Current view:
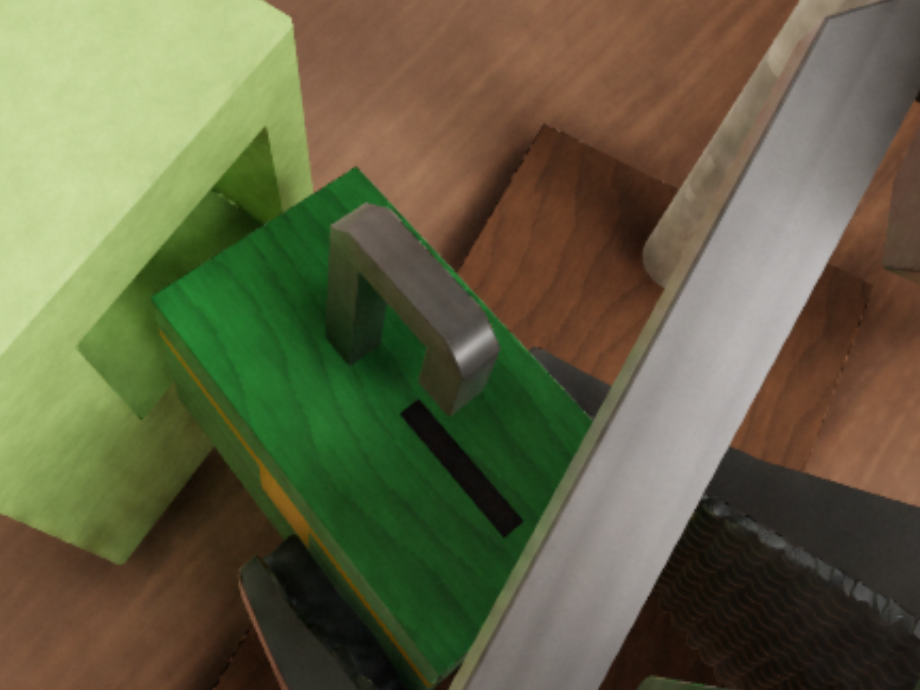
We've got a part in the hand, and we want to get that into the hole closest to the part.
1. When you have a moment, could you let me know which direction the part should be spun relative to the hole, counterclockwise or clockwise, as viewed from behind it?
Counterclockwise
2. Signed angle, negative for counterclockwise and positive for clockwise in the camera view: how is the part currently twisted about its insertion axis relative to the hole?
7°
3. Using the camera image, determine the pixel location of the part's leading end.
(262, 288)
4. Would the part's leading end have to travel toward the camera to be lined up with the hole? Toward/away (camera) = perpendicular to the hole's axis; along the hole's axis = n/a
Yes
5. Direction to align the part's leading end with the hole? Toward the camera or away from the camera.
Toward
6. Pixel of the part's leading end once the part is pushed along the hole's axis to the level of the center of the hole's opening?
(222, 260)
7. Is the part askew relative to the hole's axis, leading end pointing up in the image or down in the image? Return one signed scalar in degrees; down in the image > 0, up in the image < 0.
-15
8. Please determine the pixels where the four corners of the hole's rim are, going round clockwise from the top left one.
(266, 124), (288, 239), (141, 421), (74, 347)
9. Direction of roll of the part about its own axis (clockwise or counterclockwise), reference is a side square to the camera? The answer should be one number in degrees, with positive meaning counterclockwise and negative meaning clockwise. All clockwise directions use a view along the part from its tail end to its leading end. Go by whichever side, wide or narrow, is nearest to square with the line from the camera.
-15
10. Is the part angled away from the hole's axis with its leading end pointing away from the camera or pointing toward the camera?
Away
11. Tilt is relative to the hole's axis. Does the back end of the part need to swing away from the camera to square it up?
Yes
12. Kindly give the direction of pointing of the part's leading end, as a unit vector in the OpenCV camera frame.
[-0.63, -0.69, 0.36]
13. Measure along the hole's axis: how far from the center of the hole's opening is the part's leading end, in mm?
7.2 mm
